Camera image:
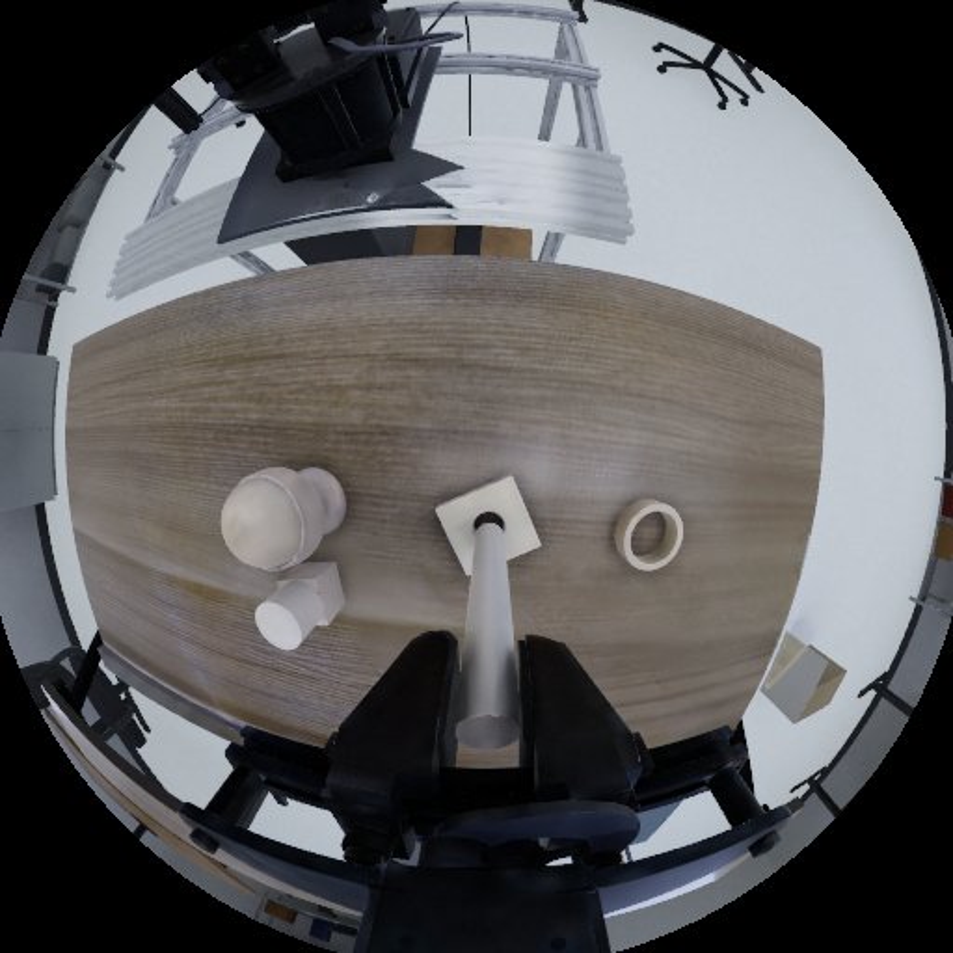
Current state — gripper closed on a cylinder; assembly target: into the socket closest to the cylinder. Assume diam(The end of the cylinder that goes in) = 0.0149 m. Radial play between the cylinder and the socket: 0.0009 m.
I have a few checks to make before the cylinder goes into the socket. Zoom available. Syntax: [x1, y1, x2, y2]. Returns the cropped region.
[390, 450, 580, 640]
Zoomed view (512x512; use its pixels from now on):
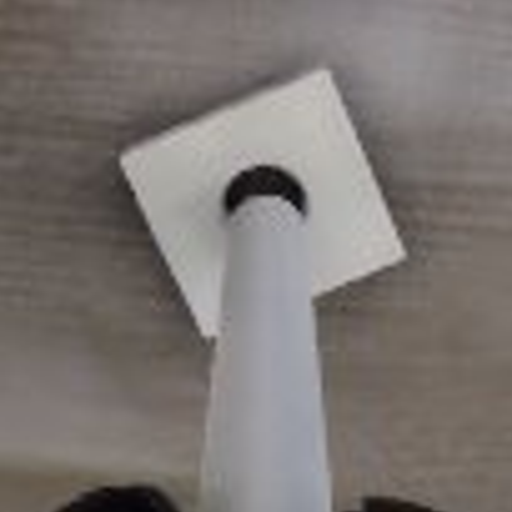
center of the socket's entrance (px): [264, 207]
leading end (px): [266, 231]
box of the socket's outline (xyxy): [221, 166, 306, 248]
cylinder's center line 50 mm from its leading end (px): [270, 360]
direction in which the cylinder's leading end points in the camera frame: [0.02, -0.21, 0.98]
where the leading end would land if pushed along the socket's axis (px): [265, 218]
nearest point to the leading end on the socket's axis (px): [265, 220]
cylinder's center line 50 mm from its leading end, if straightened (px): [273, 333]

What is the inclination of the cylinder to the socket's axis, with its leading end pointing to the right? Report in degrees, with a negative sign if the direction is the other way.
0.9

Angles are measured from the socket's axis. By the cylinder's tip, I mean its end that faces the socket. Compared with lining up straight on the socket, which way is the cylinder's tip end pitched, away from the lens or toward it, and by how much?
Toward the lens, 5.1°

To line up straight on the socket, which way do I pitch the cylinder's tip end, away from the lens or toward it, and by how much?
Away from the lens, 5.1°

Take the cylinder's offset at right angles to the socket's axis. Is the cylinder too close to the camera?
No.

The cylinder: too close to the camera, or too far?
Too far
